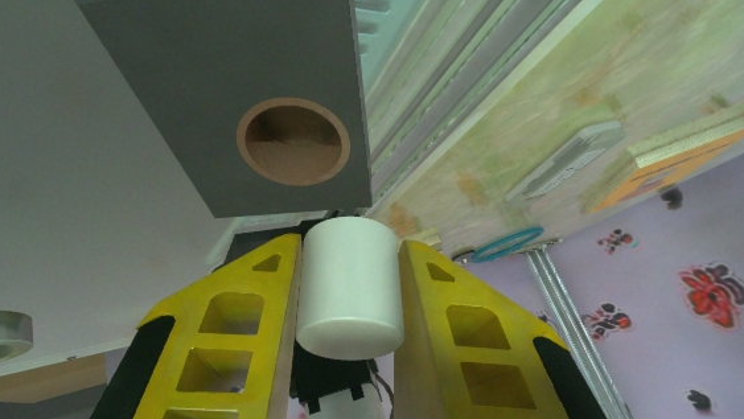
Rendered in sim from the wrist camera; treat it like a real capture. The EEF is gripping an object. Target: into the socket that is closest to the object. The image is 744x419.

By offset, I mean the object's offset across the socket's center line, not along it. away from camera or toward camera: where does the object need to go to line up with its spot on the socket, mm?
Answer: toward camera, 5.8 mm
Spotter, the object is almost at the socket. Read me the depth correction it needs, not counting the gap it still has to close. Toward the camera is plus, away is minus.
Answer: +5.8 mm
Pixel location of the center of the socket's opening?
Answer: [293, 146]
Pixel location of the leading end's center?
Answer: [349, 245]
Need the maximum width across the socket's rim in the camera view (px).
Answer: 98 px
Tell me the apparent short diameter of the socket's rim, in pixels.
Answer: 74 px
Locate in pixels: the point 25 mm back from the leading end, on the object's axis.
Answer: [349, 338]
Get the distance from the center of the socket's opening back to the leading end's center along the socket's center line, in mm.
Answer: 29.2 mm
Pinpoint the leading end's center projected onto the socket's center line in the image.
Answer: [282, 227]
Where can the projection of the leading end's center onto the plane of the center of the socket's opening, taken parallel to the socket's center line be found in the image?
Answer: [351, 166]
